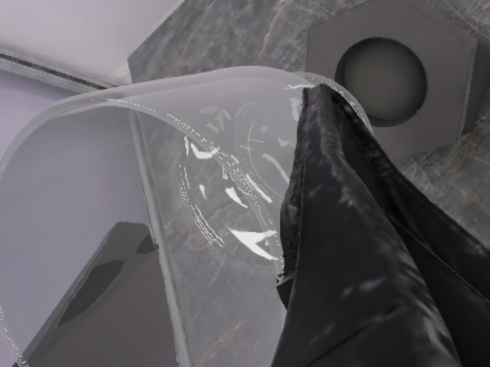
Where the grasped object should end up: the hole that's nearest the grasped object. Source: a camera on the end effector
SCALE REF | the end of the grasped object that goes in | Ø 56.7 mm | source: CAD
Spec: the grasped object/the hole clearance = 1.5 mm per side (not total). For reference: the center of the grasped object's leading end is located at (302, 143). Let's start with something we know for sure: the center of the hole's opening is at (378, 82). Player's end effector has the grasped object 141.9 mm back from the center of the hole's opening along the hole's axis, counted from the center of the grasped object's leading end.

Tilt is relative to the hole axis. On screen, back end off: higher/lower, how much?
Higher, 5.8°

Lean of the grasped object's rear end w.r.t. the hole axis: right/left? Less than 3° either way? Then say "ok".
right

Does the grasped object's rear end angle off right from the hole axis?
yes

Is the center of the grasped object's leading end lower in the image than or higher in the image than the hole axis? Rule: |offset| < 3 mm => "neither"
higher

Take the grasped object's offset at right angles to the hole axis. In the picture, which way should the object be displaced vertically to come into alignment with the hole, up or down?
Down
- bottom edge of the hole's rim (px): (376, 126)
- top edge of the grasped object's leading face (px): (306, 72)
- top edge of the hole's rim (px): (381, 37)
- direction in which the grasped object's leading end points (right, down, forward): [0.39, -0.07, 0.92]
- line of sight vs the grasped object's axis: 21.6°
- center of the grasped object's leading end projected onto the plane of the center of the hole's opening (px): (387, 77)
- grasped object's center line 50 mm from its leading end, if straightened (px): (239, 193)
